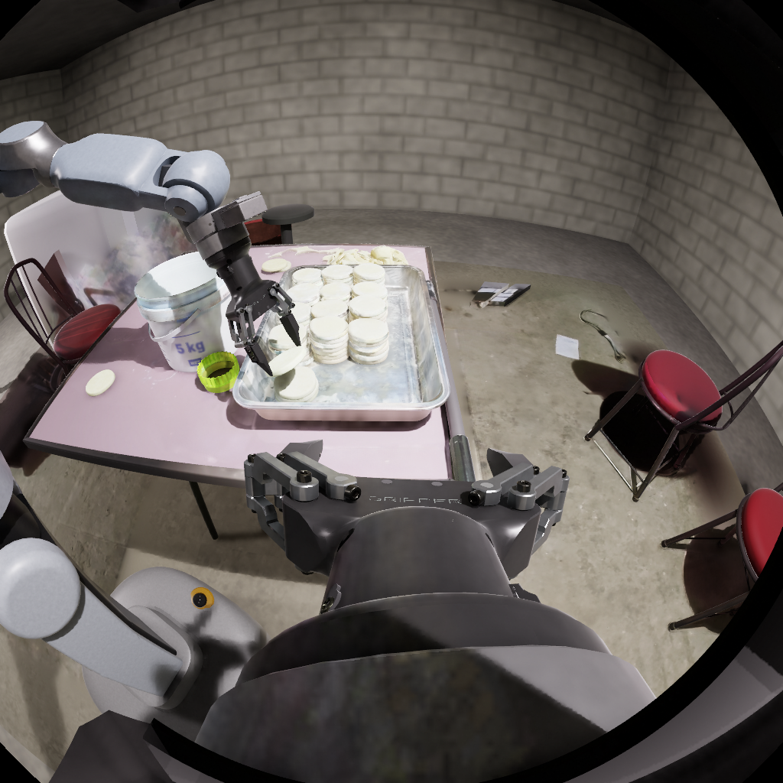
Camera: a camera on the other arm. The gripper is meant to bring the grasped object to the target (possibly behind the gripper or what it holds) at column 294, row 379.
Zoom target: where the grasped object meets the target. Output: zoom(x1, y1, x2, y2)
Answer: zoom(240, 320, 340, 420)
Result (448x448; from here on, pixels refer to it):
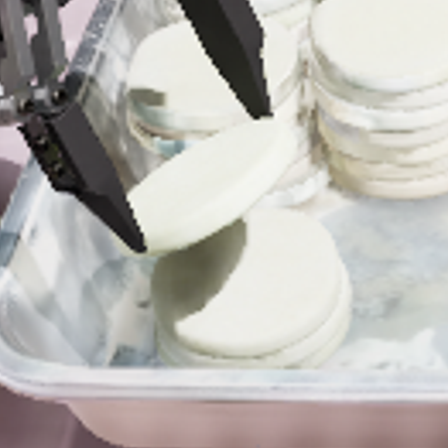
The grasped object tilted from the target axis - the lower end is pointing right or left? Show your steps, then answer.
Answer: Lower end at (209, 197)
10 mm back along its center line: (195, 173)
If it were straight, that would be at (205, 174)
The difference has a component of 9.7 px left
At about 2.86 px/mm, that's 9.7 / 2.86 = 3.4 mm
Its back end leans asin(3.4 / 10) = 20° that way, so its lower end points right
Answer: right
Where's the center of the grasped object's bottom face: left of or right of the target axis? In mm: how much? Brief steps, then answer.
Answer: Lower end at (209, 197), target at (244, 267)
Gap along the axis ≈ 41.1 mm
Pushed straight on, it lands at (226, 283)
Its miss has a component of 20.2 px left
Scale that way ≈ 2.69 px/mm
Offset = 20.2 / 2.69 = 7.5 mm
Answer: left, 7.5 mm
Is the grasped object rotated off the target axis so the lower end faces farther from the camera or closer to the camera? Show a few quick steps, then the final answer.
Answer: If it were straight, the grasped object would be seen about 52° from end-on
It's seen about 73° from end-on
Its back end leans 73 - 52 = 21° farther from the camera, so its lower end points closer to the camera
Answer: closer
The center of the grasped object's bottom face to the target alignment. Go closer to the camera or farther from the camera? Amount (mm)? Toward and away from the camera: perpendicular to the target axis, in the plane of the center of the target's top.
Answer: farther, 6.5 mm
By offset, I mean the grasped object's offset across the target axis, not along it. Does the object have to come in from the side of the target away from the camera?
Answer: No
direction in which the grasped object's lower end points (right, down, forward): [0.39, 0.78, 0.49]
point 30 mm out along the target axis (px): (232, 205)
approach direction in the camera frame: [-0.04, 0.72, 0.70]
